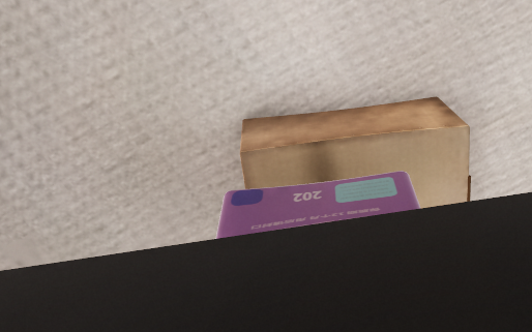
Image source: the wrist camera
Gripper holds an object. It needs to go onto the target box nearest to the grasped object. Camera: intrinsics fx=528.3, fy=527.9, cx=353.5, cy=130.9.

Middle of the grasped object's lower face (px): x=327, y=241
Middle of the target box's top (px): x=364, y=218
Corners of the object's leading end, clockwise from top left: x=224, y=189, x=405, y=162, x=417, y=287, x=257, y=311
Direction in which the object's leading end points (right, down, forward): [-0.08, -0.42, 0.91]
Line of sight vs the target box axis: 31°
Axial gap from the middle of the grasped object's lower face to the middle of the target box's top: 56.8 mm
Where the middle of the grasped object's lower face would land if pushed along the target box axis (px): x=316, y=180
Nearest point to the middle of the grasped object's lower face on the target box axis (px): x=385, y=285
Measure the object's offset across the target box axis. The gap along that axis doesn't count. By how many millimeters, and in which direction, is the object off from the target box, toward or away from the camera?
27.8 mm toward the camera
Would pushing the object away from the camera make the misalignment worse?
No
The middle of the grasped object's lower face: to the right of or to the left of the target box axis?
Left
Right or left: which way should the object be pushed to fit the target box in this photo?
It should be pushed to the right.
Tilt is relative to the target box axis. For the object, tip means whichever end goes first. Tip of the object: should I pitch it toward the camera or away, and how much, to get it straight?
Away, 4°
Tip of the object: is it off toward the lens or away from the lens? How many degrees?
Toward the lens, 4°
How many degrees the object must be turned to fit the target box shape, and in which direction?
4° clockwise
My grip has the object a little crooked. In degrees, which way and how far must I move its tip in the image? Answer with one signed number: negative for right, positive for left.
4°
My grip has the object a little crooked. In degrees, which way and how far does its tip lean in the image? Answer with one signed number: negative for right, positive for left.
-4°
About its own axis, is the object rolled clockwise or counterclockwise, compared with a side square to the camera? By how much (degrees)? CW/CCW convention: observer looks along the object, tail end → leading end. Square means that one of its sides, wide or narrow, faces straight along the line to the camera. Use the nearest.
6° counterclockwise
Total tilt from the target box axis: 6°
